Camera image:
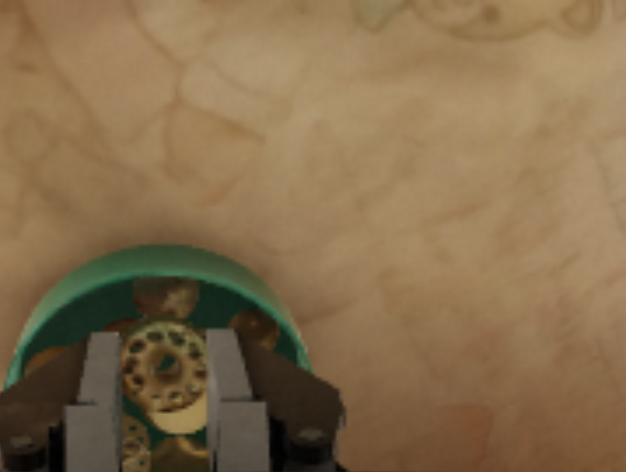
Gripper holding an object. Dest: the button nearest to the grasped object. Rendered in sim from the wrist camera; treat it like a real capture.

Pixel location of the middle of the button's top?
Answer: [165, 294]

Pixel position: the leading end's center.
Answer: [162, 357]

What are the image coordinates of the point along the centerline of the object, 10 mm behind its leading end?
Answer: [162, 368]

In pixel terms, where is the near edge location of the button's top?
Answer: [163, 263]

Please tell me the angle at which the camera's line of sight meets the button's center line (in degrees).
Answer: 26

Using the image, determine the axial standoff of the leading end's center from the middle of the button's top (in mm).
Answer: 34

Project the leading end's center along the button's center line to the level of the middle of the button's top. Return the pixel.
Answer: [157, 293]

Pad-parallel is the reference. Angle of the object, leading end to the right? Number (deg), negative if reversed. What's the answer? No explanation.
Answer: 0

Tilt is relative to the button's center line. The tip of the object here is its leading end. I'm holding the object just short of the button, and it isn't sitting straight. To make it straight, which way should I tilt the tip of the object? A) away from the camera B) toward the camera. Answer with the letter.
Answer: B

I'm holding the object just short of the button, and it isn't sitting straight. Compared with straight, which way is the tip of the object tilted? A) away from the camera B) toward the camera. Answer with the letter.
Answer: A
